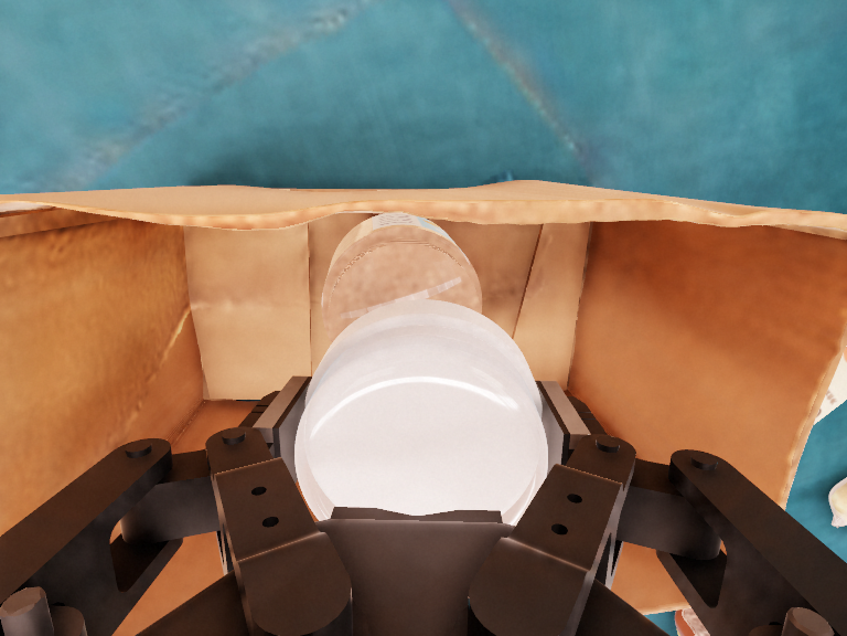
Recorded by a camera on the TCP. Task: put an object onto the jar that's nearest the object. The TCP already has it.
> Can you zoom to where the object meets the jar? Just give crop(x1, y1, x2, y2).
crop(200, 90, 640, 530)
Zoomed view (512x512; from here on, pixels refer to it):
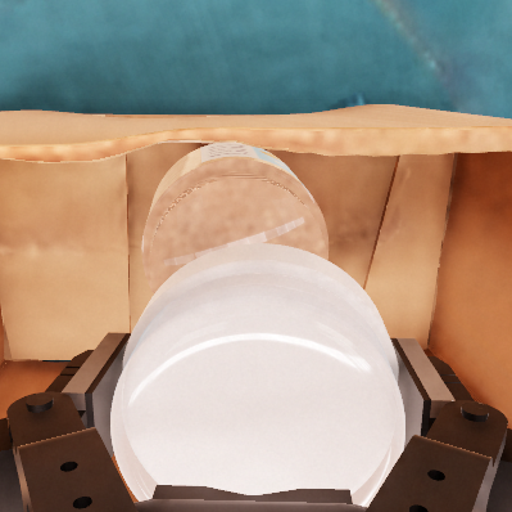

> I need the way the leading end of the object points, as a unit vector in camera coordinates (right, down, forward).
[0.03, -0.33, 0.94]

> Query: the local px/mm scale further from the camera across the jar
2.7

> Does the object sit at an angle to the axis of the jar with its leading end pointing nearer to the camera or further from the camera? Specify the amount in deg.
3° further

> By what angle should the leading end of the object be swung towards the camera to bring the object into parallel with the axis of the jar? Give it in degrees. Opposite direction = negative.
+3

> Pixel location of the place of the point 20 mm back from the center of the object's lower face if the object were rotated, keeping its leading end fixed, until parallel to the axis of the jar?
[270, 407]

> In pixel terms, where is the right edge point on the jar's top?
[327, 249]

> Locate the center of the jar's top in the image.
[240, 267]

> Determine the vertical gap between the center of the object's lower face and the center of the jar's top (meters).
0.0441

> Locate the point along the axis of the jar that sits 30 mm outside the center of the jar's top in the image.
[247, 303]

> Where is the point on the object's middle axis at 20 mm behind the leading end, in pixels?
[258, 406]

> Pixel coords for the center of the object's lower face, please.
[261, 365]

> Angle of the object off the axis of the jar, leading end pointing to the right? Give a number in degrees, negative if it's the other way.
+8

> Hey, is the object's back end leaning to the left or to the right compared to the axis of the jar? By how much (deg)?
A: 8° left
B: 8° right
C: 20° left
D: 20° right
A

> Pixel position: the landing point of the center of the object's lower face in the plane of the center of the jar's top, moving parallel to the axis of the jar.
[247, 300]

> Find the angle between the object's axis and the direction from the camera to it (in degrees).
29

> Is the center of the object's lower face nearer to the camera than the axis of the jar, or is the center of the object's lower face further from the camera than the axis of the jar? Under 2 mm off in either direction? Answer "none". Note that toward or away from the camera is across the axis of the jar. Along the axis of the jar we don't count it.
further

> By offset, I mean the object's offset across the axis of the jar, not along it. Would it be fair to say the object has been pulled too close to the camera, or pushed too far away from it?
pushed
